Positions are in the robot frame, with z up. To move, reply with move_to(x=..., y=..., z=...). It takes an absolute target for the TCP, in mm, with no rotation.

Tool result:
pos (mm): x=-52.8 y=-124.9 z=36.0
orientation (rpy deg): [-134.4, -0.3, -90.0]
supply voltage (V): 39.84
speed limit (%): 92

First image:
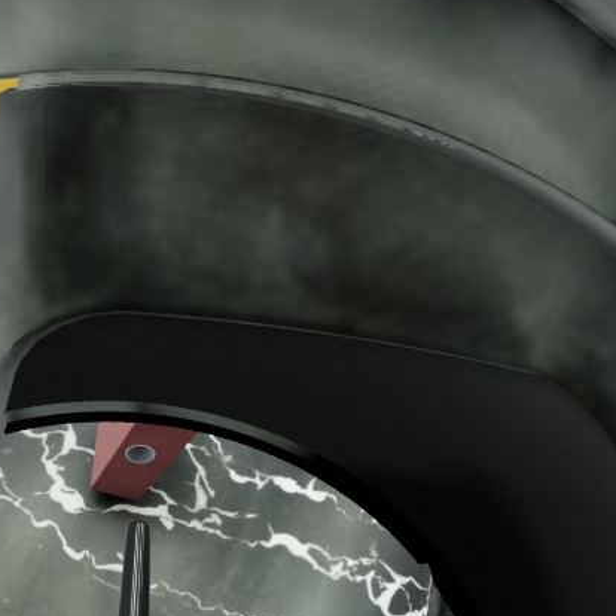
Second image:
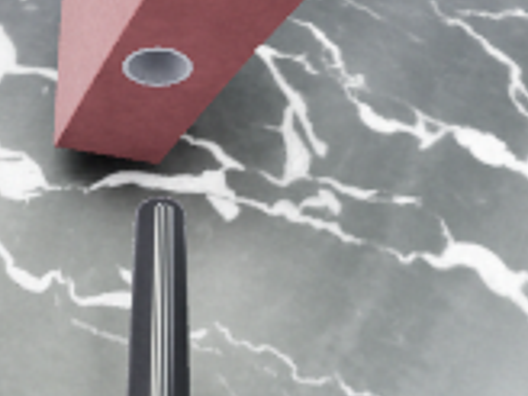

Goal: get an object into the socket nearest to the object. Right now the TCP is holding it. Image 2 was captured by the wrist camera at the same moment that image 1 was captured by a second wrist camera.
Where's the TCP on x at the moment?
-52.8
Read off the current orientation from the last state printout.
[-134.4, -0.3, -90.0]
